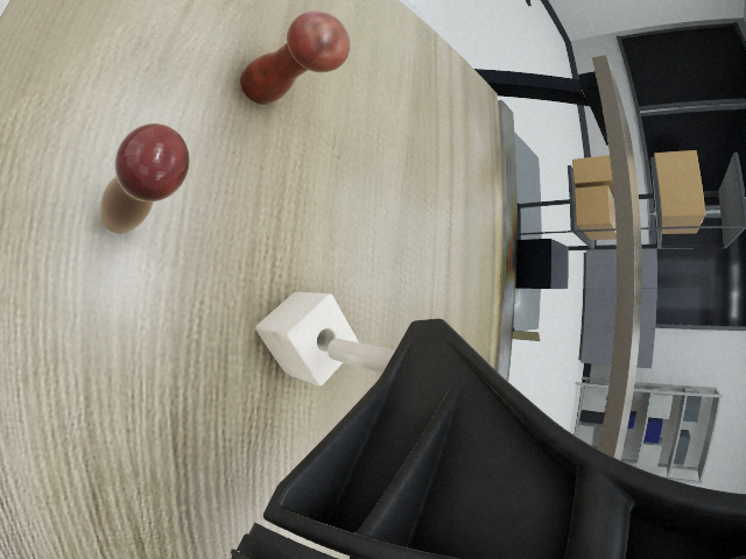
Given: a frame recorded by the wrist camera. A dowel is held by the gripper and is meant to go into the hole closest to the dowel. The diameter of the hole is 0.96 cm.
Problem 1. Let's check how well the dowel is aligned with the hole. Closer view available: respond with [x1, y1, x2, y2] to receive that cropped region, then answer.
[270, 290, 420, 440]
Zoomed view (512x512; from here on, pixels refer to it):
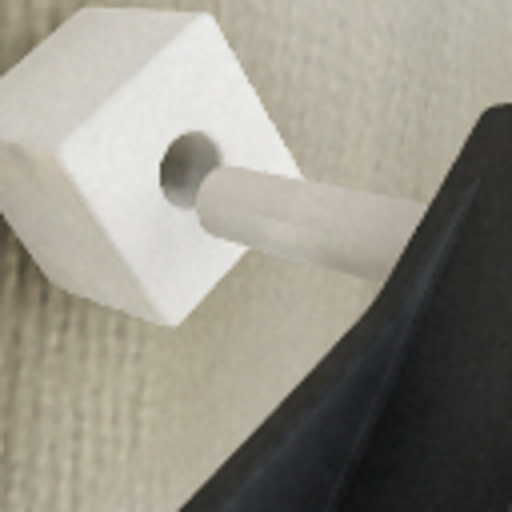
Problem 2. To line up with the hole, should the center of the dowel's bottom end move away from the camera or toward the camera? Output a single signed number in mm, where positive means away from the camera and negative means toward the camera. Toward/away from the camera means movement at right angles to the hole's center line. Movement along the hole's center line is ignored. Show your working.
Leading end at (223, 201), hole at (194, 171)
Gap along the axis ≈ 10.6 mm
Pushed straight in, it lands at (168, 188)
Its miss has a component of 22.2 px toward the camera
Scale that way ≈ 6.23 px/mm
Offset = 22.2 / 6.23 = 3.6 mm
=> 3.6
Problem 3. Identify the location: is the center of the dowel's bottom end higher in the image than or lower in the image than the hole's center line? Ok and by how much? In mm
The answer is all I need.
Lower, 2.8 mm
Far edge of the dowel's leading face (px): (251, 206)
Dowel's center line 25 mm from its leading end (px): (380, 238)
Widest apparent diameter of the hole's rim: 81 px
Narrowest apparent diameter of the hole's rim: 63 px
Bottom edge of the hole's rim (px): (186, 211)
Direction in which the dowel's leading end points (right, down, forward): [-0.71, -0.02, 0.70]
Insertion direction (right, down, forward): [-0.72, -0.01, 0.69]
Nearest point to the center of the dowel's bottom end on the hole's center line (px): (250, 183)
